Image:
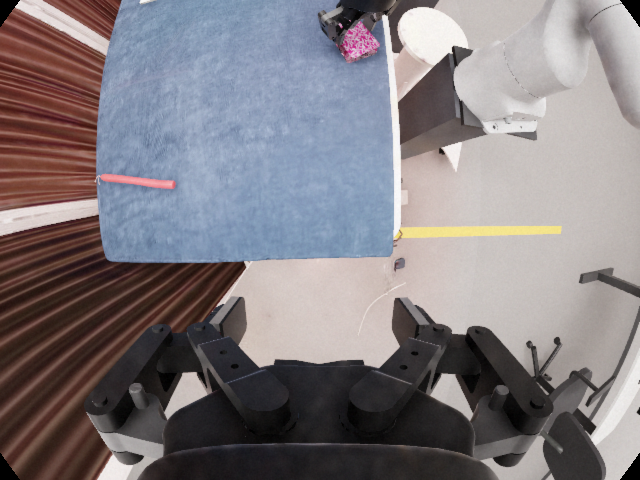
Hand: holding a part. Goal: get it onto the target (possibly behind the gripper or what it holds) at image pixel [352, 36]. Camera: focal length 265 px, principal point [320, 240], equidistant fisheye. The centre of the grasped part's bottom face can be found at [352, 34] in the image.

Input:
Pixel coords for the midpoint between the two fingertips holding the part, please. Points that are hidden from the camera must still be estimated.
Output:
[352, 33]

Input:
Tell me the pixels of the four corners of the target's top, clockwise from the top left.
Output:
[326, 23], [355, 14], [378, 50], [348, 59]

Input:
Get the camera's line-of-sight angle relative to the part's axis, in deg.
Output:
34.4°

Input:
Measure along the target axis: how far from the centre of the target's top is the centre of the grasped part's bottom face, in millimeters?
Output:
Hard to tell from this far: roughly 0 to 35 mm. A closer look would settle it.

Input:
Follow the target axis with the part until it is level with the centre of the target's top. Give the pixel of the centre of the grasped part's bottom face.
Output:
[352, 36]

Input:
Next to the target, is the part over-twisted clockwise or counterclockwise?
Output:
counterclockwise

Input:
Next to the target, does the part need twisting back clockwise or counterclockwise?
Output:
clockwise

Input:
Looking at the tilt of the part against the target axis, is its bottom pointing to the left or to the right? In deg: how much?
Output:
0.0°

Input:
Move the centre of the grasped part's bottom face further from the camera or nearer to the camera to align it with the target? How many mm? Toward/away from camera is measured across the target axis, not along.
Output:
Unclear from this view: somewhere between 6.0 mm nearer and 4.0 mm further. I'd look again from closer, or from another side.
